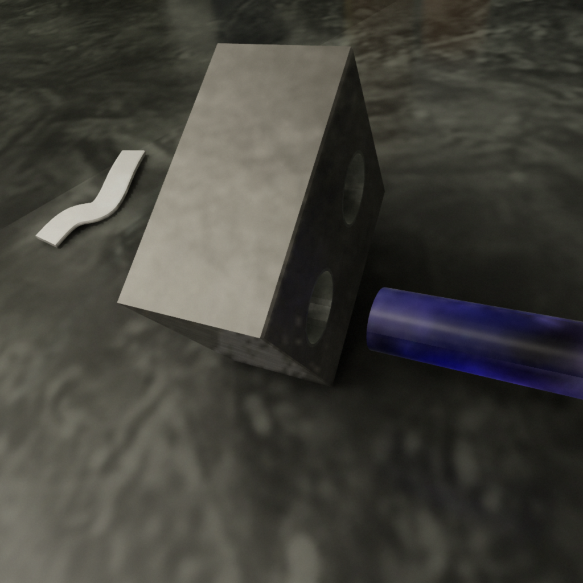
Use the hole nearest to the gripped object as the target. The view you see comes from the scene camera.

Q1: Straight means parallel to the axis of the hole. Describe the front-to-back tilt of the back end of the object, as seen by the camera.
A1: Leaning toward the camera
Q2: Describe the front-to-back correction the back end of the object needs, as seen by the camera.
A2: Leaning away from the camera
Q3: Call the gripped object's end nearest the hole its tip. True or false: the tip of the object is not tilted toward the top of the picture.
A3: True
